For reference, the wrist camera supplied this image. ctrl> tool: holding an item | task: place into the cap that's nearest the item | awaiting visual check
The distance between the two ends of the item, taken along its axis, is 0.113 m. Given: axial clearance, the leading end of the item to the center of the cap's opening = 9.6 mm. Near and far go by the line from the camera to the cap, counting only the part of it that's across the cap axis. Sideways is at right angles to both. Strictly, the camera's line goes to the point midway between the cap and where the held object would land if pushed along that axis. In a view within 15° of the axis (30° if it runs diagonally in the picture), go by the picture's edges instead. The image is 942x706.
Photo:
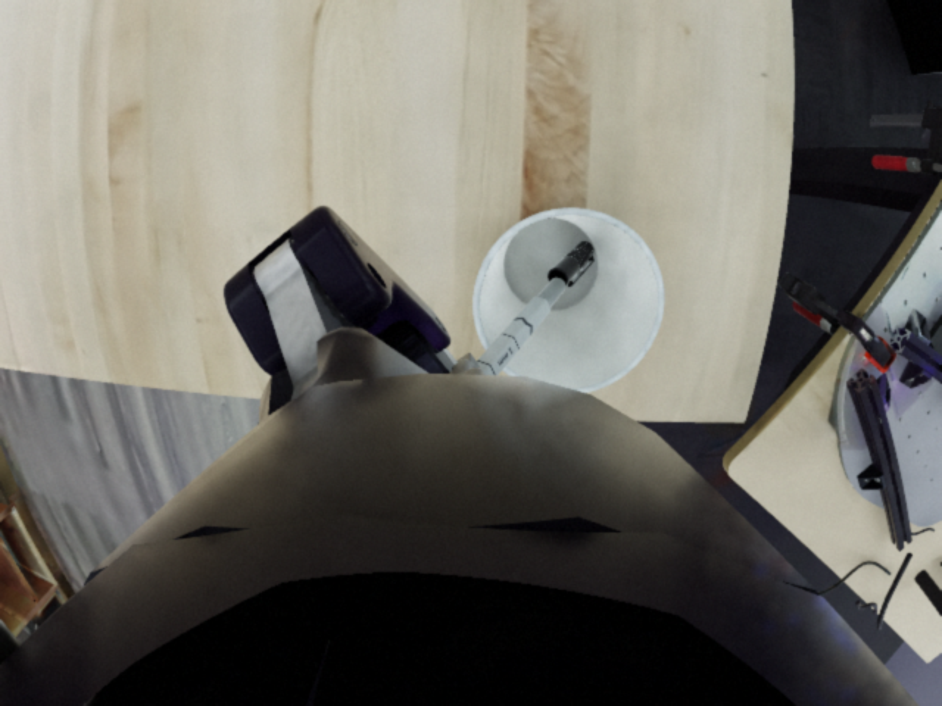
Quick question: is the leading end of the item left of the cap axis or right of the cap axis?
Right
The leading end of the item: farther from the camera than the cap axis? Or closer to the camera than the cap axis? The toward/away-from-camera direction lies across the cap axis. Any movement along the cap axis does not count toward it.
Closer
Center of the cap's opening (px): (557, 278)
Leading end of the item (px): (557, 285)
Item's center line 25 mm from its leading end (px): (540, 305)
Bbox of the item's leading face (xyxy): [550, 277, 565, 293]
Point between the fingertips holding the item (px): (463, 391)
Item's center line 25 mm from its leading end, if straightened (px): (537, 306)
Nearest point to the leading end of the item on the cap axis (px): (550, 285)
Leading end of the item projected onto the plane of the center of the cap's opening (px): (564, 278)
